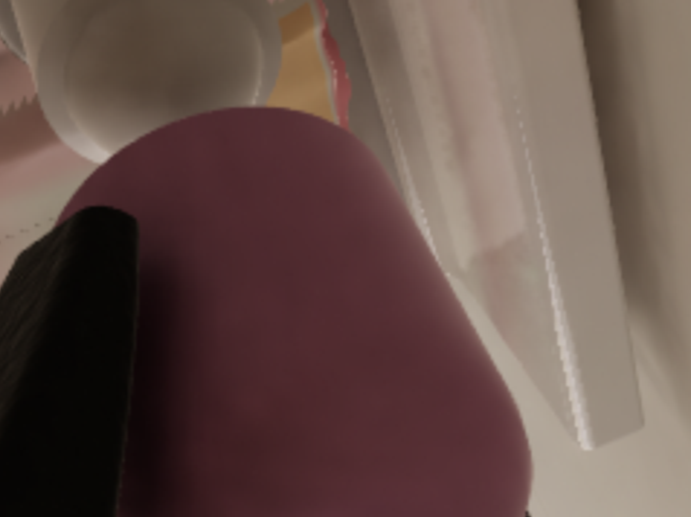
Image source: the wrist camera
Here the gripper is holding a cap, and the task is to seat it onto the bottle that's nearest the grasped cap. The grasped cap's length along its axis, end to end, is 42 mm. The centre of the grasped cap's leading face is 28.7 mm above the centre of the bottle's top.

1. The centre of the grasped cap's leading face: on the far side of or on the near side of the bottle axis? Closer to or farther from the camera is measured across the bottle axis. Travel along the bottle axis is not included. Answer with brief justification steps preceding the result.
Leading end at (223, 260), bottle at (182, 119)
Gap along the axis ≈ 28.7 mm
Pushed straight on, it lands at (161, 103)
Its miss has a component of 23.0 px to the near side
Scale that way ≈ 7.11 px/mm
Offset = 23.0 / 7.11 = 3.2 mm
Answer: near side
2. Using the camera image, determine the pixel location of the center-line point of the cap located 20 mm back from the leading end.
(279, 398)
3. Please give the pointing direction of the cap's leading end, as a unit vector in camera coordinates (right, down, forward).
[-0.24, -0.62, 0.75]
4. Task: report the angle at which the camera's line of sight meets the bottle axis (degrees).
36
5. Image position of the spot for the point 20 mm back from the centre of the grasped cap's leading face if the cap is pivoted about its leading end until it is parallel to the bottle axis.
(278, 399)
